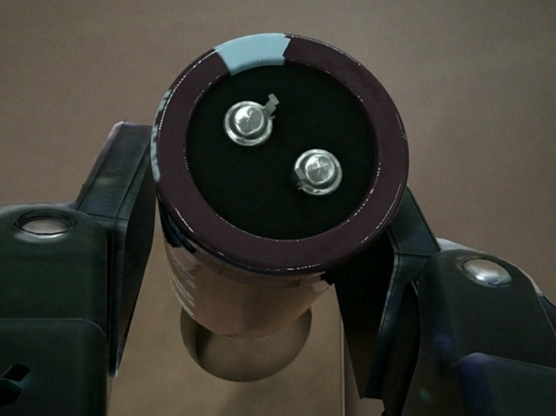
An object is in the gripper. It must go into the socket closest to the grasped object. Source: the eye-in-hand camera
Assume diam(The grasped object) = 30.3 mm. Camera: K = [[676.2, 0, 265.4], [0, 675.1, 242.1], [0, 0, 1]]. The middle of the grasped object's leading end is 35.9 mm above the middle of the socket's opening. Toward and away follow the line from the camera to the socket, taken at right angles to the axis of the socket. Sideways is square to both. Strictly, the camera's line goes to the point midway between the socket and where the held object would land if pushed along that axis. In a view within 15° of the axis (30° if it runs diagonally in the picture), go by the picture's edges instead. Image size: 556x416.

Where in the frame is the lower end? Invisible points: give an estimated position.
[245, 264]

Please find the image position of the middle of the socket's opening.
[245, 316]

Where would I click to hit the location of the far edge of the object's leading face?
[217, 196]

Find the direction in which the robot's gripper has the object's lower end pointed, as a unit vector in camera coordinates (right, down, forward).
[-0.10, 0.26, 0.96]

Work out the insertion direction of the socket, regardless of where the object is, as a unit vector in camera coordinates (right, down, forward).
[0.13, 0.42, 0.90]

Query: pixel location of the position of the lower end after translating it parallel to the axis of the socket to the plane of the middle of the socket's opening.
[268, 321]

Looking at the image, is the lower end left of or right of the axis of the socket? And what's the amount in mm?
4.7 mm right

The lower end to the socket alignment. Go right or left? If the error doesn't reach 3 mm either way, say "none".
Left

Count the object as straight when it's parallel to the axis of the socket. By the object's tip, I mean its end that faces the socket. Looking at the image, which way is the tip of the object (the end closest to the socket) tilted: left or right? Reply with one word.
left

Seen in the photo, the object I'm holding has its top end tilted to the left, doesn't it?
No

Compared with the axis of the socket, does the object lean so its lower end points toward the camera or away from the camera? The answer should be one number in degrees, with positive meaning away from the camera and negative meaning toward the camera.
14.9

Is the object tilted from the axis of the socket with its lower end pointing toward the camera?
No

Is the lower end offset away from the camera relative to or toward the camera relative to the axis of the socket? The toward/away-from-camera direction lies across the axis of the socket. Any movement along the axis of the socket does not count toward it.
Toward

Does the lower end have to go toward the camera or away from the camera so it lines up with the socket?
Away
